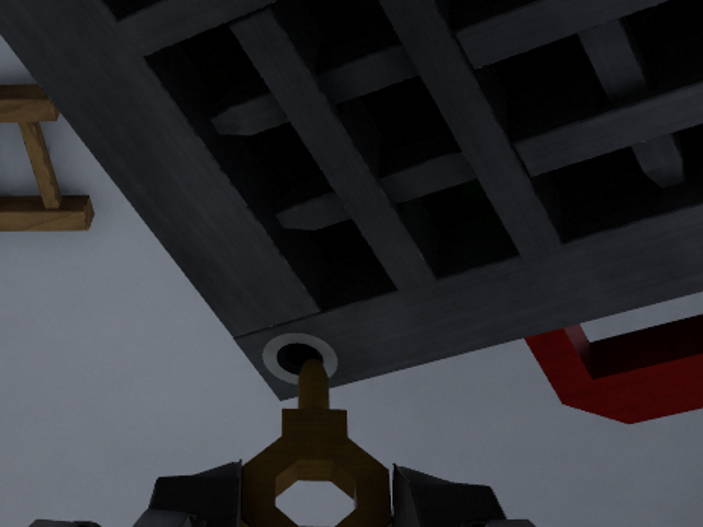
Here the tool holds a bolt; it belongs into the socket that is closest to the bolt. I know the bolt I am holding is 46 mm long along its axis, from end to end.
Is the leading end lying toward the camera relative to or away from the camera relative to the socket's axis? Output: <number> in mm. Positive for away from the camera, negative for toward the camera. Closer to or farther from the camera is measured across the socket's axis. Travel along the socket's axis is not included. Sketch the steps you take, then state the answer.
Leading end at [313, 364], socket at [300, 359]
Gap along the axis ≈ 3.4 mm
Pushed straight in, it lands at [314, 351]
Its miss has a component of 10.0 px toward the camera
Scale that way ≈ 3.43 px/mm
Offset = 10.0 / 3.43 = 2.9 mm
=> -2.9
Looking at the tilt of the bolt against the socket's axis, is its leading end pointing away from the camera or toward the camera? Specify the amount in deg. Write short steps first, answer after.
If it were straight, the bolt would be seen about 48° from end-on
It's seen about 48° from end-on
Its tail end leans 48 - 48 = 0°
=> 0 degrees
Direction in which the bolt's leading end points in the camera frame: [0.03, -0.63, 0.77]
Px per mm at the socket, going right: 5.0
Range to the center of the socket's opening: 25.6 cm
